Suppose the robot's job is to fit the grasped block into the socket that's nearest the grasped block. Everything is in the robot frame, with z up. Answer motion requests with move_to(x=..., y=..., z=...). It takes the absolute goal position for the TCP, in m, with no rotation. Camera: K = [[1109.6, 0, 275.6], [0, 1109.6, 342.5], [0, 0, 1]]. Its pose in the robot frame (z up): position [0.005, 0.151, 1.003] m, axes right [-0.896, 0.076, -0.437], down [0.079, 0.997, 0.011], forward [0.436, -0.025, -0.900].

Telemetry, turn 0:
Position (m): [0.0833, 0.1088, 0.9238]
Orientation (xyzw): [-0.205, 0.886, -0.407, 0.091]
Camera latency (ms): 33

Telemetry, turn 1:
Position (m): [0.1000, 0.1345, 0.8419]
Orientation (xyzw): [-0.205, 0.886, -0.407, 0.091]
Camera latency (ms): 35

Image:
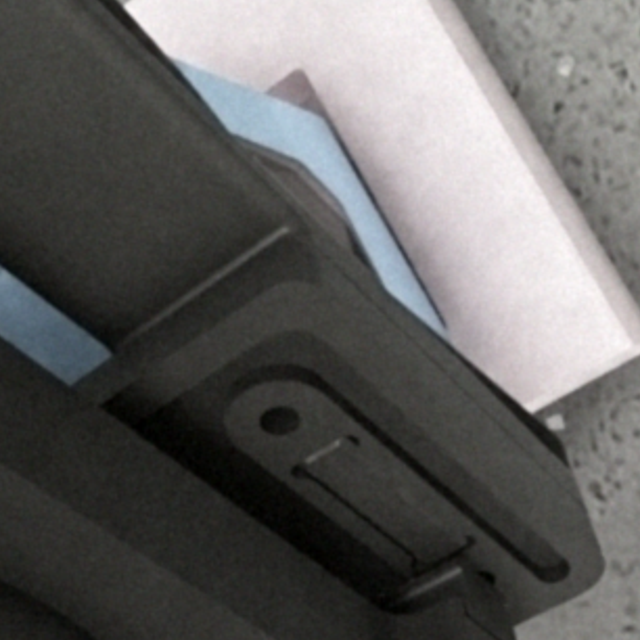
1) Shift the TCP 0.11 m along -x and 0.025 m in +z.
move_to(x=-0.0100, y=0.1345, z=0.8669)
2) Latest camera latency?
35 ms
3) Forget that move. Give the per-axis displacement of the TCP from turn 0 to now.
[0.0167, 0.0257, -0.0819]
